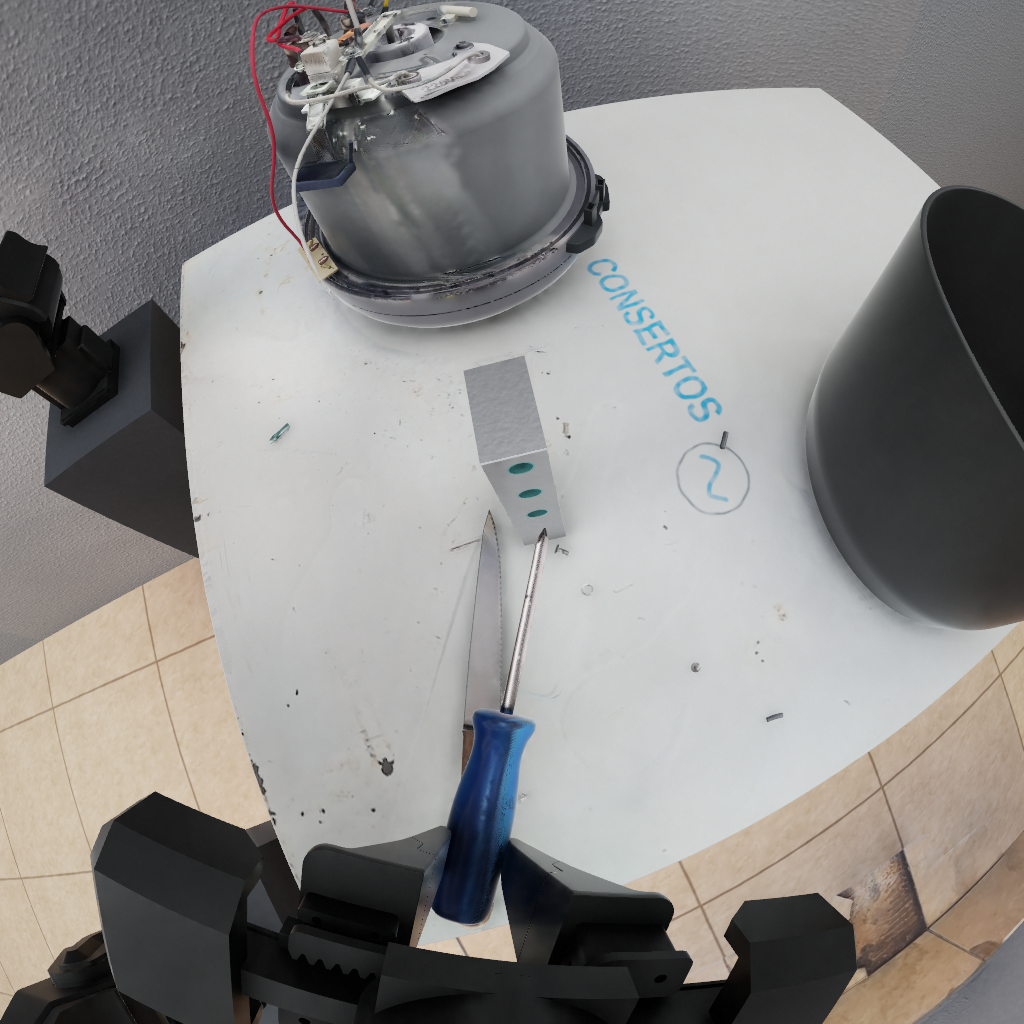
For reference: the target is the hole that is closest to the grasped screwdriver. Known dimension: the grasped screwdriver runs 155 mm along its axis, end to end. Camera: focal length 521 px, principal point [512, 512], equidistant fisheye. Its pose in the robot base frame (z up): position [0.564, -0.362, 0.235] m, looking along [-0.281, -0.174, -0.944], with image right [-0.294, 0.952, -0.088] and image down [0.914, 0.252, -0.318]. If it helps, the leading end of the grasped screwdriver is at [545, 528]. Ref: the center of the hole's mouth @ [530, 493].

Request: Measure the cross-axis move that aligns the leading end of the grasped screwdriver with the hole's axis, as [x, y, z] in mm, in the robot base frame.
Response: [1.3, -2.5, 0.4]
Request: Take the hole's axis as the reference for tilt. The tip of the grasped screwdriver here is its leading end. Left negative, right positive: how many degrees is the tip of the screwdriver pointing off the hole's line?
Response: 23°
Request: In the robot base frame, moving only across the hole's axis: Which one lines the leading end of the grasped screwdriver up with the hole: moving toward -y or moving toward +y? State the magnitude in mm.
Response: -y, 2.5 mm
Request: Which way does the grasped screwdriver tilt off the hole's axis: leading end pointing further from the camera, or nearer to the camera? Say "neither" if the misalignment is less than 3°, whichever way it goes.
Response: neither
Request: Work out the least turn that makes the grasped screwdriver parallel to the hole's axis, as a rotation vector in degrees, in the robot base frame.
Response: [1, -1, 23]
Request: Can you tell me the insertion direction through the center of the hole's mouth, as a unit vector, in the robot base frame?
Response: [-0.88, -0.47, 0.00]
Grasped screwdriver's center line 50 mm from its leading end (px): [517, 659]
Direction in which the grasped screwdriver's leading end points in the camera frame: [0.21, -0.94, 0.27]
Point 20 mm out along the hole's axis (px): [540, 542]
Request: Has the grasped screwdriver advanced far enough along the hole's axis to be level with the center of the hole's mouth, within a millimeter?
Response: No
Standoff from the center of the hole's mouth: 14.8 mm
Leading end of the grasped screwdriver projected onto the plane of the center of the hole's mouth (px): [537, 492]
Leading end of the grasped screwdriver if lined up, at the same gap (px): [537, 529]
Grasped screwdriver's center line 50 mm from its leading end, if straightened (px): [572, 659]
